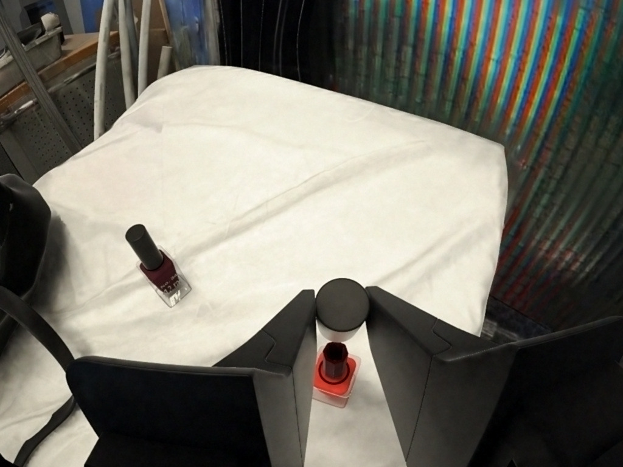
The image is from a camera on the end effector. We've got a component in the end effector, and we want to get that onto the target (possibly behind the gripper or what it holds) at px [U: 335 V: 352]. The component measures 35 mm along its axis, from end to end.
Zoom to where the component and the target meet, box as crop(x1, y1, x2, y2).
crop(180, 220, 380, 420)
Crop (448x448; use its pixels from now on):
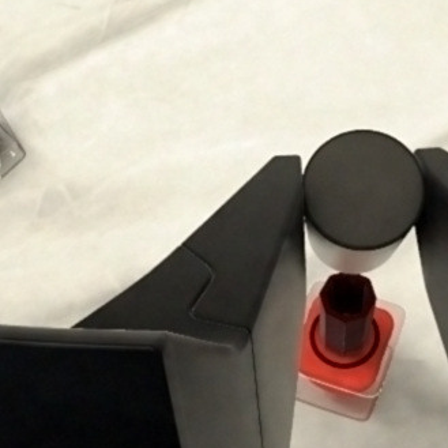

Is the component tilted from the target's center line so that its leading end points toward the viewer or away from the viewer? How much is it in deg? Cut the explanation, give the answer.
Away, 16°

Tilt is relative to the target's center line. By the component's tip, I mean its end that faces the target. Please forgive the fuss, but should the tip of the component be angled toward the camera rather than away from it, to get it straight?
Yes

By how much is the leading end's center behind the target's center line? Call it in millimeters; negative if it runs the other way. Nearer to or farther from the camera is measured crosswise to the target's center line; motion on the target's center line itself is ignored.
0.6

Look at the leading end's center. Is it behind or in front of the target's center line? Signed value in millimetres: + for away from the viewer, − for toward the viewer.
0.6
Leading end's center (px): [354, 227]
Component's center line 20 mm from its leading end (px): [358, 207]
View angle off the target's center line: 20°
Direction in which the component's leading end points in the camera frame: [0.04, 0.41, 0.91]
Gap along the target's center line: 35.1 mm
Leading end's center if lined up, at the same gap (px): [353, 230]
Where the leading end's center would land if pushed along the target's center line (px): [348, 293]
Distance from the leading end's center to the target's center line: 0.6 mm
